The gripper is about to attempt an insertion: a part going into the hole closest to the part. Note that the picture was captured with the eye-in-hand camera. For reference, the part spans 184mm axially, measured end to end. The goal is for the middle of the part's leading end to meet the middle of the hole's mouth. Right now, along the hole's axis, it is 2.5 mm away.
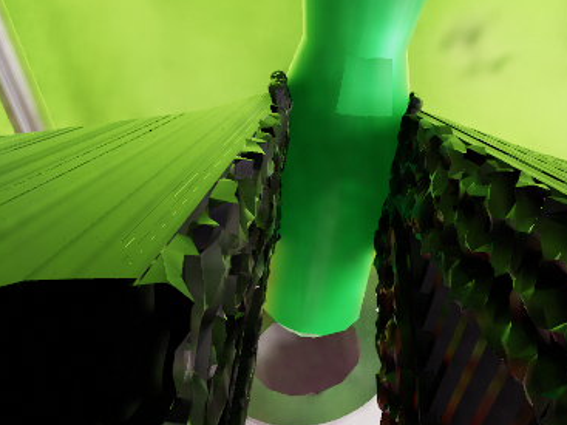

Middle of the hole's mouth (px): (305, 350)
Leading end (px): (308, 315)
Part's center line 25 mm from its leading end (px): (327, 200)
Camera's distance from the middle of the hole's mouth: 10.5 cm
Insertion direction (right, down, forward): [0.16, 0.84, 0.51]
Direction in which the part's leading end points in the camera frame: [-0.11, 0.83, 0.54]
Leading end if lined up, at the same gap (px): (303, 340)
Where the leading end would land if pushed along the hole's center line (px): (310, 325)

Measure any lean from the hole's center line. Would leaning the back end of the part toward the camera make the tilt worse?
Yes

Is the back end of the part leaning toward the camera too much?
Yes

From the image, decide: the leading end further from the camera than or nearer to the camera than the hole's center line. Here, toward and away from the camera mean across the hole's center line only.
Further

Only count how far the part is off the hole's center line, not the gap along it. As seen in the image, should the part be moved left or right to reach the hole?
Left

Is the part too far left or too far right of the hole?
right

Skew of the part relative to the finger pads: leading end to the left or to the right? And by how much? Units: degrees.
0 degrees
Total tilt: 16 degrees
